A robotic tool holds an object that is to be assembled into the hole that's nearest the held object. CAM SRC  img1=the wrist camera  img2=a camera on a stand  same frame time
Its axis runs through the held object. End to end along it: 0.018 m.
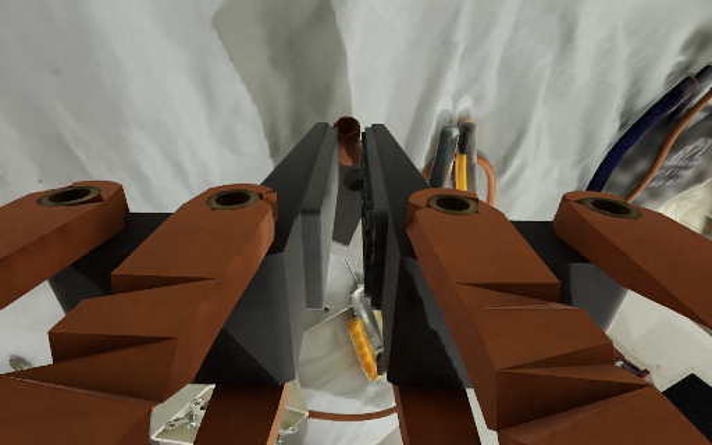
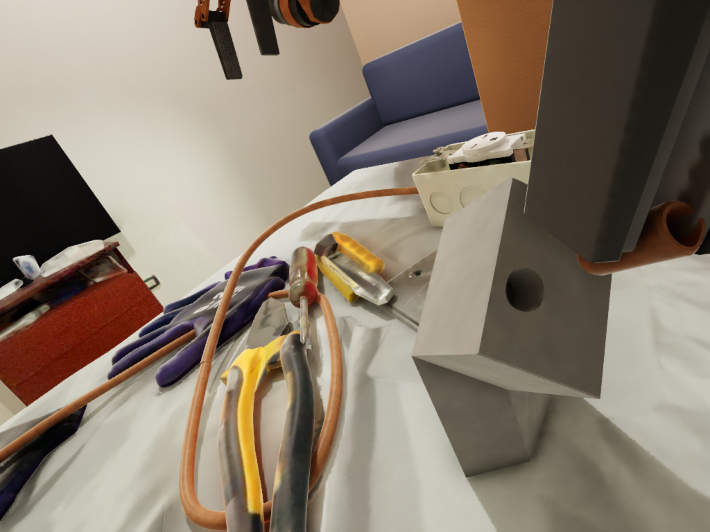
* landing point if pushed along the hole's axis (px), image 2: [515, 277]
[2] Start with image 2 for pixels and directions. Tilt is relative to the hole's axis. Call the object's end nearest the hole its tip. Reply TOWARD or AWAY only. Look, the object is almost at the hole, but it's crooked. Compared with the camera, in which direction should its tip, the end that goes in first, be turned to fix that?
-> TOWARD
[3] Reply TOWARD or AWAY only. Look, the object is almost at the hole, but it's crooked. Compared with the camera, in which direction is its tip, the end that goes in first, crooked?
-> AWAY
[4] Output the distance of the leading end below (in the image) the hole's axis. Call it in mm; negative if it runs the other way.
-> -3.3
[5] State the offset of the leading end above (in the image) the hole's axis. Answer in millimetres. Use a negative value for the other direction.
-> 3.3
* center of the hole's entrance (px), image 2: [524, 289]
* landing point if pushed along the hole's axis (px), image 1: [361, 185]
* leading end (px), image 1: [350, 157]
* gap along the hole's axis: 22.0 mm
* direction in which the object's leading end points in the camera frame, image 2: [-0.17, 0.21, 0.96]
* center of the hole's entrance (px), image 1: [356, 179]
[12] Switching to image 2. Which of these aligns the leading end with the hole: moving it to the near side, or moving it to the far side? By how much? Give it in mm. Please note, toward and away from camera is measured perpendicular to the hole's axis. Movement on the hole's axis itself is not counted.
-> far side, 1.5 mm
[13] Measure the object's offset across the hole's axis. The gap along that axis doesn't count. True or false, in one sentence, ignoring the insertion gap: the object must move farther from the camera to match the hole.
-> True, it must move farther from the camera.
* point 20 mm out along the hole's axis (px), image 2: [596, 271]
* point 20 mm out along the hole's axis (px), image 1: [346, 153]
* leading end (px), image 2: [593, 254]
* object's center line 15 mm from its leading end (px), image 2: [667, 230]
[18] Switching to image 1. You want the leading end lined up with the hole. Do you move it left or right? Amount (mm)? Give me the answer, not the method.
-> left, 0.9 mm
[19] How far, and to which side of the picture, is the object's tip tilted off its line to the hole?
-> 6.7° to the left
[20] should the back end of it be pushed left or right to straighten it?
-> left
